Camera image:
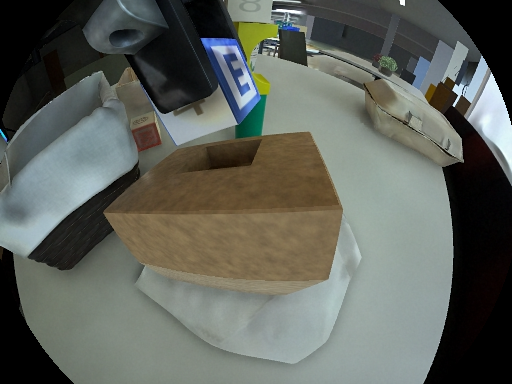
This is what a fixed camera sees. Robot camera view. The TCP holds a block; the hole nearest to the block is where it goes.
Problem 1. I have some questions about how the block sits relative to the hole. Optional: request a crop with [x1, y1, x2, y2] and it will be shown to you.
[90, 40, 280, 230]
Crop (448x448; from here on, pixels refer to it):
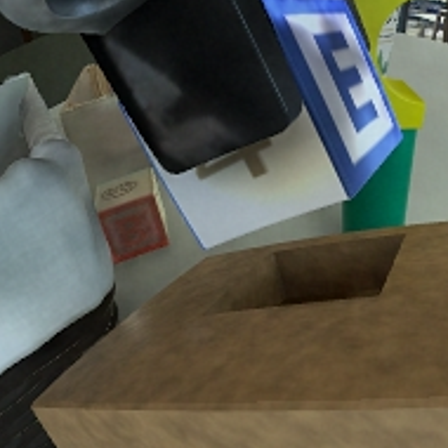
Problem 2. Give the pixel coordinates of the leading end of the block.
(307, 188)
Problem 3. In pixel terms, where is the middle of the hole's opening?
(312, 268)
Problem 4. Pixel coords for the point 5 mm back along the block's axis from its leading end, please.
(295, 163)
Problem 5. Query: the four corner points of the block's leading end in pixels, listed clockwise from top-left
(202, 252), (279, 182), (405, 138), (355, 198)
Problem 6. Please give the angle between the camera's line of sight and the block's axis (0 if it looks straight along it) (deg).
79°
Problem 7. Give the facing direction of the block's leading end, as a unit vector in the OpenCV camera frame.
[0.36, 0.72, 0.60]
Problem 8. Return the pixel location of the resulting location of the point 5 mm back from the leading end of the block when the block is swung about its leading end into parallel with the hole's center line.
(301, 160)
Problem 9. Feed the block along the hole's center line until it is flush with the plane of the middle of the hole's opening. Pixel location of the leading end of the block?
(325, 265)
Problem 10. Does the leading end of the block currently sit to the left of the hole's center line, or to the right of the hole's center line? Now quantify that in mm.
Right, 2.5 mm
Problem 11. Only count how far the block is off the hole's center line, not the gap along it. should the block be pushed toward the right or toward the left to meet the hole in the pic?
toward the left
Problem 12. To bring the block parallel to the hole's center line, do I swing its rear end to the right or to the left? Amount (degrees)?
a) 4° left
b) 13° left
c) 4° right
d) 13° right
d
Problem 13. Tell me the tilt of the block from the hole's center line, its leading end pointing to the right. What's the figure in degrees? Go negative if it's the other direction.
13
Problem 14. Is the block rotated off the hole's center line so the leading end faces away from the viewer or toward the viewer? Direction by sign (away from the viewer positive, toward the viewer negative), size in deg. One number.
5
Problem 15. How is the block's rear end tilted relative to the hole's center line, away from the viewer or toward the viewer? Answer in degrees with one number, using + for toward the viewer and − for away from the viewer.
5
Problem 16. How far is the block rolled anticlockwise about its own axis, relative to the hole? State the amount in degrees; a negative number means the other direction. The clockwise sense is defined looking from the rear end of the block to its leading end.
-8
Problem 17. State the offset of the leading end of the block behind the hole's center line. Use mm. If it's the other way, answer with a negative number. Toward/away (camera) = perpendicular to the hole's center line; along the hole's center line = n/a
0.0
